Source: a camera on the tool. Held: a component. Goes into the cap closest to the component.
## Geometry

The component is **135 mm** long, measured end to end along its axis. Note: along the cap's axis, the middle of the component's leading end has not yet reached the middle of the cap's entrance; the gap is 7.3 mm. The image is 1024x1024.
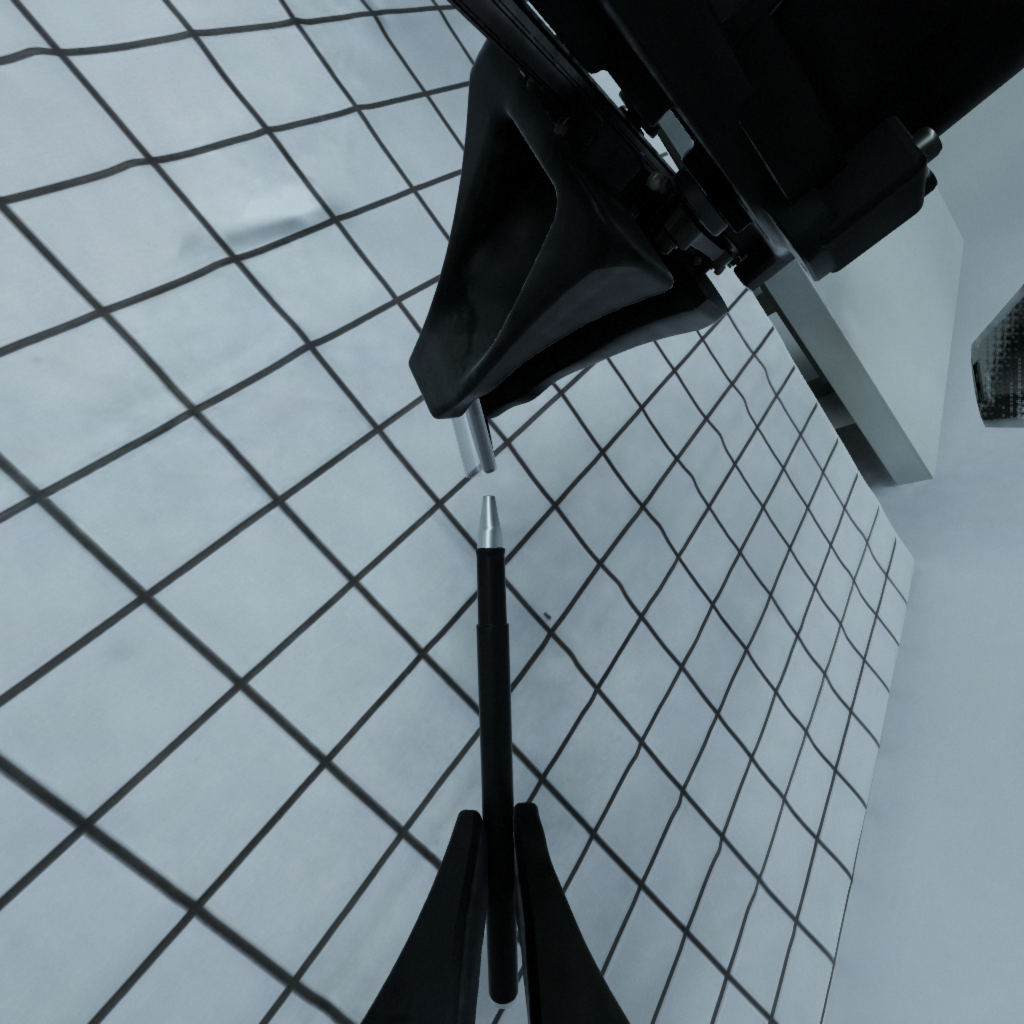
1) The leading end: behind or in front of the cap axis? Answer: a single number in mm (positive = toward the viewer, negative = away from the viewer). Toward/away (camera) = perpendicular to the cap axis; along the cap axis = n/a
2.4
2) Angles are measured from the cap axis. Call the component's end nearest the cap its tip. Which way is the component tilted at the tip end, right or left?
Right
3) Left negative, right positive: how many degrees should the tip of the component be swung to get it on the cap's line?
-13°
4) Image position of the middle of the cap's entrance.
[481, 473]
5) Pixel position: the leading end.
[488, 495]
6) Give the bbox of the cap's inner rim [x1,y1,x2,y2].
[467, 468, 496, 477]
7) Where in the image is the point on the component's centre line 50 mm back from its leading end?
[494, 671]
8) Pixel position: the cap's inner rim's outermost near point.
[481, 470]
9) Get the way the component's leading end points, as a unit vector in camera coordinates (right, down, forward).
[-0.03, -1.00, 0.09]
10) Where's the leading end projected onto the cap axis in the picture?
[487, 496]
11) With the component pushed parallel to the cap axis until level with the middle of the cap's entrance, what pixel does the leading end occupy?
[482, 471]
